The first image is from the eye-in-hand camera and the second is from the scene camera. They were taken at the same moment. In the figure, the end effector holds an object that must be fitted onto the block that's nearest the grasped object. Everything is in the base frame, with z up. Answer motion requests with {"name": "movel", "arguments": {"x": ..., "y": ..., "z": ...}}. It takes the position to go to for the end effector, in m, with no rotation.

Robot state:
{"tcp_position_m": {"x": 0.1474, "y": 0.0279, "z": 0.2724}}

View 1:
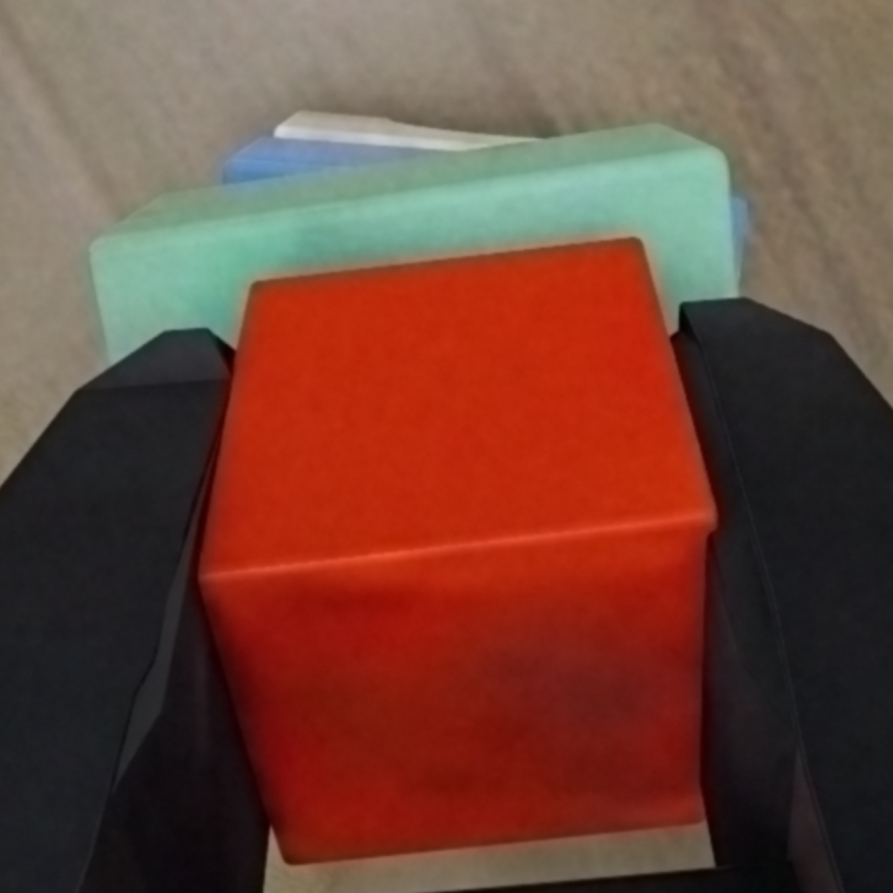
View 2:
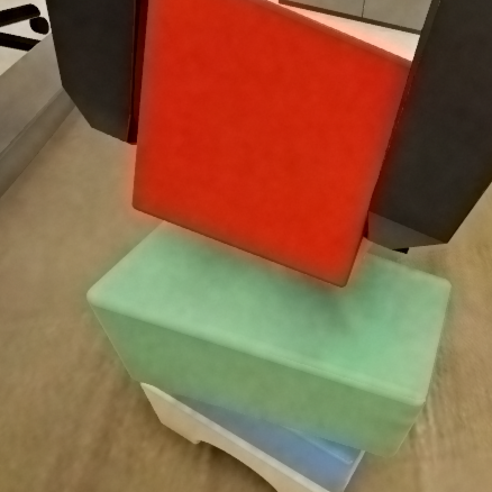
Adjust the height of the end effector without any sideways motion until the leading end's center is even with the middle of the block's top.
{"name": "movel", "arguments": {"x": 0.1474, "y": 0.0279, "z": 0.2576}}

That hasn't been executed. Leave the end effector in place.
{"name": "movel", "arguments": {"x": 0.1474, "y": 0.0279, "z": 0.2724}}
